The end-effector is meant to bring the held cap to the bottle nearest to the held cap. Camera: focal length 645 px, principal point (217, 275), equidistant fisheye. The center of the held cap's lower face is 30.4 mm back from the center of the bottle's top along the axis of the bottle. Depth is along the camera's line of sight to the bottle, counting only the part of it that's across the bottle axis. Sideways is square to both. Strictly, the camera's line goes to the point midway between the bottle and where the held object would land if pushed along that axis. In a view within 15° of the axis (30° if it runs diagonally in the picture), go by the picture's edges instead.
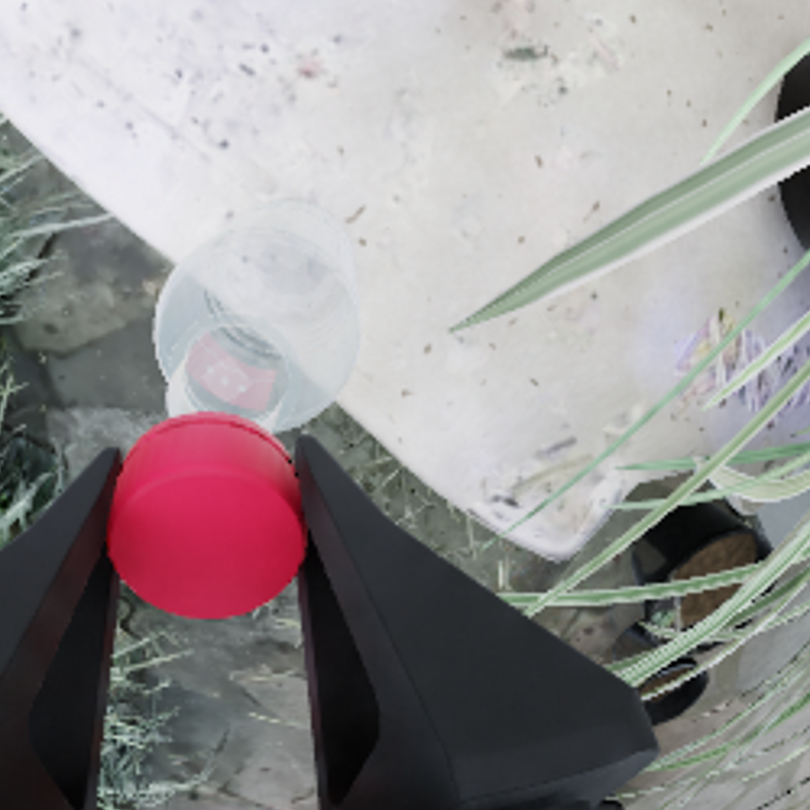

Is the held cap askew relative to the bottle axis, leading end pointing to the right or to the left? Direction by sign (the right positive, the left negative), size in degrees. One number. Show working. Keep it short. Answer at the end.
Leading end at (208, 491)
10 mm back along its center line: (207, 522)
If it were straight, that would be at (195, 521)
The difference has a component of 11.1 px to the right
At about 6.11 px/mm, that's 11.1 / 6.11 = 1.8 mm
Its tail end leans asin(1.8 / 10) = 10° that way, so its leading end points to the left
So: -10
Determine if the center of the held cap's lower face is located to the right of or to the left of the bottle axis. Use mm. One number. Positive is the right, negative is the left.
4.7
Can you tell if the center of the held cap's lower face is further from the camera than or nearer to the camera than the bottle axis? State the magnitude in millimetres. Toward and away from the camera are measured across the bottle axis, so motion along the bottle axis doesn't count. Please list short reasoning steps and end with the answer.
Leading end at (208, 491), bottle at (221, 403)
Gap along the axis ≈ 30.4 mm
Pushed straight on, it lands at (236, 423)
Its miss has a component of 12.0 px further from the camera
Scale that way ≈ 4.11 px/mm
Offset = 12.0 / 4.11 = 2.9 mm
So: further, 2.9 mm
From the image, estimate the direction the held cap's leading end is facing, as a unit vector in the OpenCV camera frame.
[0.00, -0.21, 0.98]
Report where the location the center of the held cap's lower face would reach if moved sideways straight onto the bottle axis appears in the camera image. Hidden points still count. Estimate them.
(189, 468)
